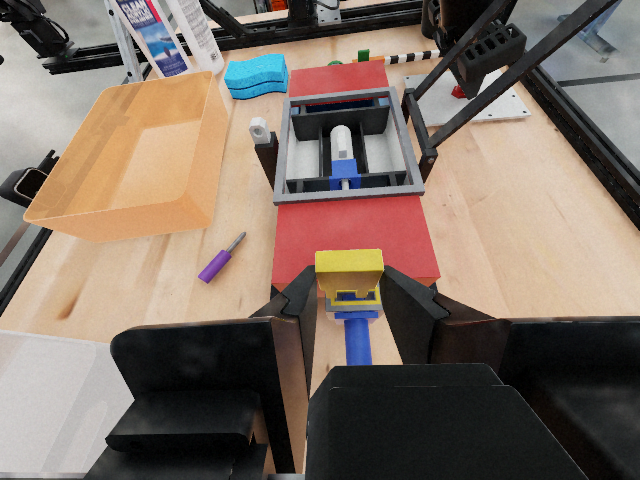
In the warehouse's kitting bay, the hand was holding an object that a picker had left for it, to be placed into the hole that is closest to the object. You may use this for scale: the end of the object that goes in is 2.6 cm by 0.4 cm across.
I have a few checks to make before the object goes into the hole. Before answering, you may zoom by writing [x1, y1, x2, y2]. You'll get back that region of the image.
[300, 230, 400, 330]
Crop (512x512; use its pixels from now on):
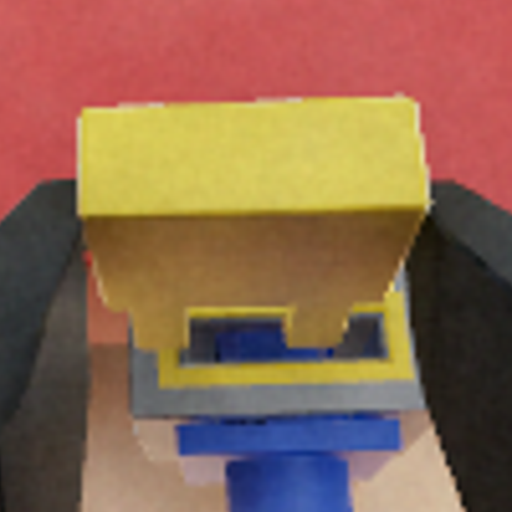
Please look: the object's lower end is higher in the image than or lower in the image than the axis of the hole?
Lower
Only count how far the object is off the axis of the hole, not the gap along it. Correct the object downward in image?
No
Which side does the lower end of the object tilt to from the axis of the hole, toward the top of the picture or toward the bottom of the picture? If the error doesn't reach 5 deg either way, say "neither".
neither
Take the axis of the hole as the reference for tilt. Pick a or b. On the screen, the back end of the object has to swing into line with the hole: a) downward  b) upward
a
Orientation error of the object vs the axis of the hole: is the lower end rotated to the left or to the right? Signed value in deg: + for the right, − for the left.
-1
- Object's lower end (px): [236, 341]
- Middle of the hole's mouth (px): [281, 338]
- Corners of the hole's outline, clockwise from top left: [176, 318], [384, 311], [390, 359], [178, 366]
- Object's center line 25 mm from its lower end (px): [240, 283]
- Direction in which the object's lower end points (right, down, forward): [0.08, 0.49, 0.87]
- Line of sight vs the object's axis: 15 deg
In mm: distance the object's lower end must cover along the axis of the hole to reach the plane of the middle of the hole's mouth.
Unclear when looking along the axis: about 0 to 13 mm. A look from the side would help.
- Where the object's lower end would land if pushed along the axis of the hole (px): [236, 349]
